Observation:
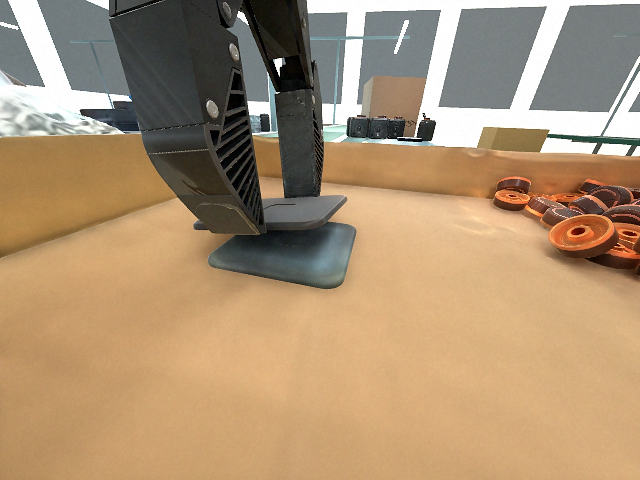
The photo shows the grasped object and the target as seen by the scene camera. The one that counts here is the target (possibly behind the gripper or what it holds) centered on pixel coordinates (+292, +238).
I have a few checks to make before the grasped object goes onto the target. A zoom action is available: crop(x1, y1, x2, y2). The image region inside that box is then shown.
crop(120, 100, 400, 380)
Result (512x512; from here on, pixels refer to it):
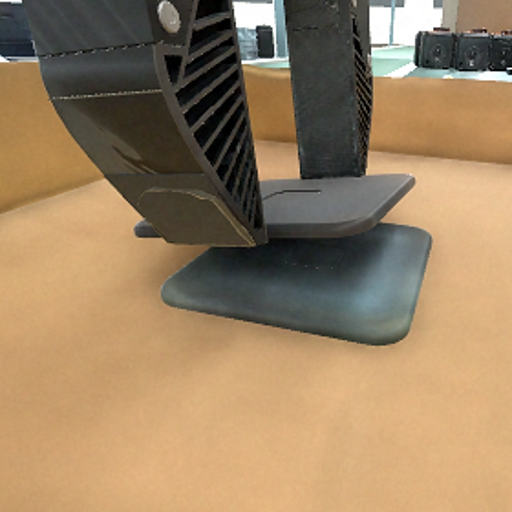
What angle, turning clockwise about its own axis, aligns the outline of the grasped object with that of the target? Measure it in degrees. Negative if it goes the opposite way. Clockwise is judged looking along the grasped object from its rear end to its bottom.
-3
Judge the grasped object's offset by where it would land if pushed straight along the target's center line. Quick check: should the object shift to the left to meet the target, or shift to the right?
It should shift to the right.
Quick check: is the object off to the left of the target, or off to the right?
It's off to the left.
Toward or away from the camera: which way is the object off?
Away from the camera
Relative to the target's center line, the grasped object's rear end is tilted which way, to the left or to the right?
left
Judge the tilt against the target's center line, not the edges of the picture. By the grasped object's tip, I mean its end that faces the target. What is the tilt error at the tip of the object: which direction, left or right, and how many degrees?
Right, 6°
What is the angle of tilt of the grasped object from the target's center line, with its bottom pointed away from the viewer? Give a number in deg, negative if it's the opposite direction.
-9
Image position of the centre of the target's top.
x=314, y=254
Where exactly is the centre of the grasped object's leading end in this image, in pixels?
x=292, y=204
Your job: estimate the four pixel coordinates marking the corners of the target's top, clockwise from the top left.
x=143, y=293, x=263, y=204, x=435, y=226, x=405, y=341
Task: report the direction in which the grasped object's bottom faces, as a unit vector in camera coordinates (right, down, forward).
[0.10, 0.94, 0.33]
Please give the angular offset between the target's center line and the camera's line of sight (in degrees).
63
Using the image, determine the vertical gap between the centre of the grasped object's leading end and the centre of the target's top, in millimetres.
14.3
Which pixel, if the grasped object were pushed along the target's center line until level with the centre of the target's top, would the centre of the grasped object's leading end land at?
x=294, y=242
